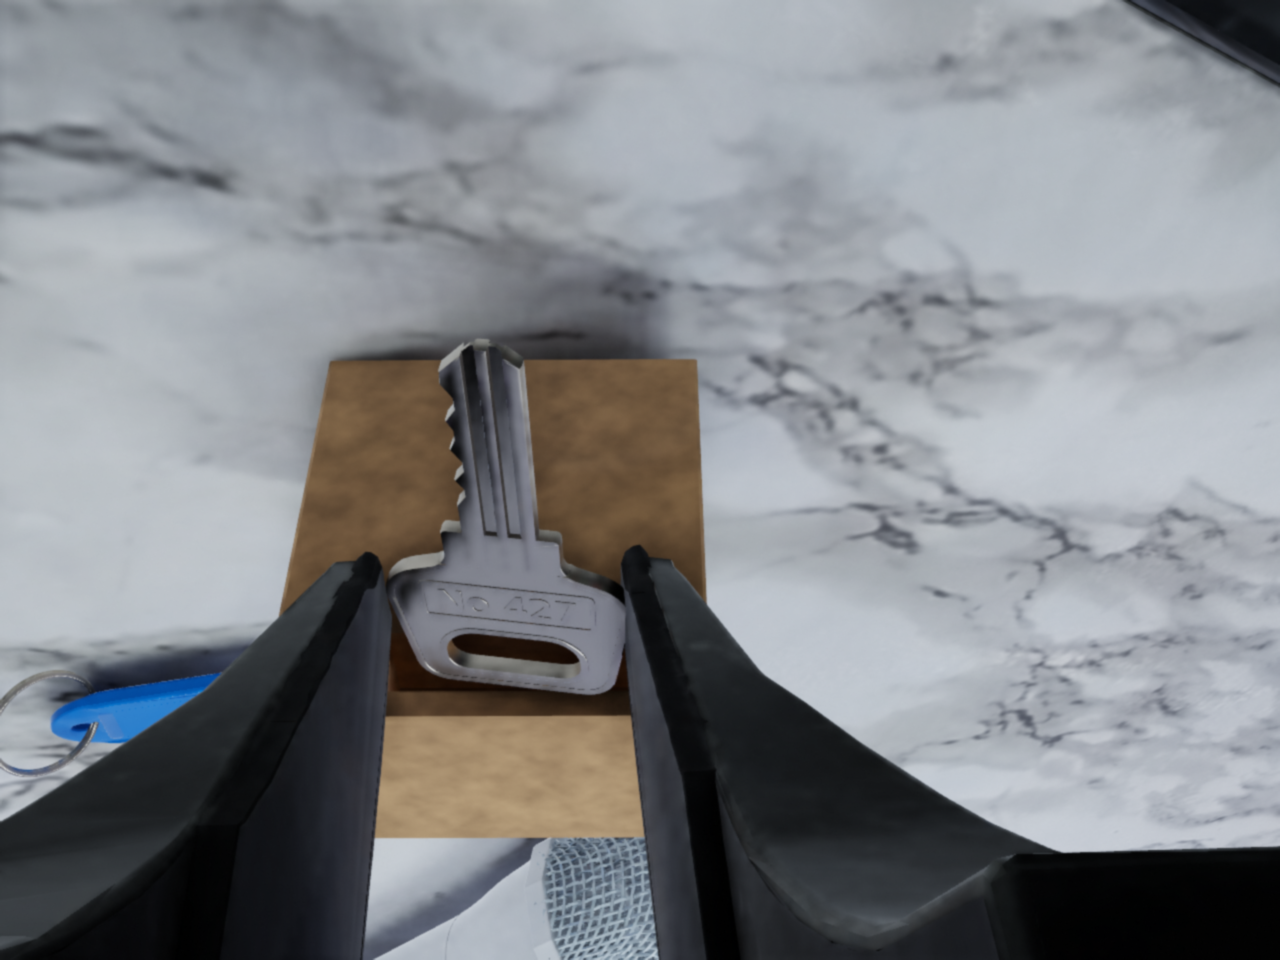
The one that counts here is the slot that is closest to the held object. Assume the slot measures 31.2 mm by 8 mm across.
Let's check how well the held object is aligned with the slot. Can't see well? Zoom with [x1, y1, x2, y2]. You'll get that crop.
[270, 300, 930, 960]
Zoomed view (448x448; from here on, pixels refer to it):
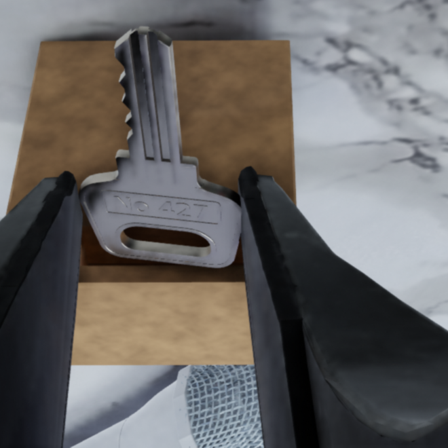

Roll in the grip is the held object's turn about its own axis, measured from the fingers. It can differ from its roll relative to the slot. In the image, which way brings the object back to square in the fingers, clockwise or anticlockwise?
anticlockwise

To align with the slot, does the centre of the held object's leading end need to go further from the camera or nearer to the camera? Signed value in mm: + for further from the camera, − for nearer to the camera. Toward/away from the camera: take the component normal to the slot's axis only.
4.0

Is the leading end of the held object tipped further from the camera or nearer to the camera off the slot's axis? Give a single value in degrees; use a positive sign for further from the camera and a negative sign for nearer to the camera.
-1

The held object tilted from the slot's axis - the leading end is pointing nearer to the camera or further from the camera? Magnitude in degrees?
Nearer, 1°

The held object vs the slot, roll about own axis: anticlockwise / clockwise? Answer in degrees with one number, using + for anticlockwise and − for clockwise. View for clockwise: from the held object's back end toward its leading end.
-8

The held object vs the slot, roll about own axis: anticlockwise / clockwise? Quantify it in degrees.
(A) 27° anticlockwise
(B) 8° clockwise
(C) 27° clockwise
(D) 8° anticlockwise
B
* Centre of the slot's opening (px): [165, 245]
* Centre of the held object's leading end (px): [169, 258]
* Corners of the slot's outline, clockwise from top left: [76, 225], [256, 225], [256, 265], [70, 265]
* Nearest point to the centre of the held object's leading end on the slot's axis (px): [164, 238]
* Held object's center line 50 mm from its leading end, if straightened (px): [141, 44]
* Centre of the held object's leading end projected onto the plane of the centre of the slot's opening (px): [169, 264]
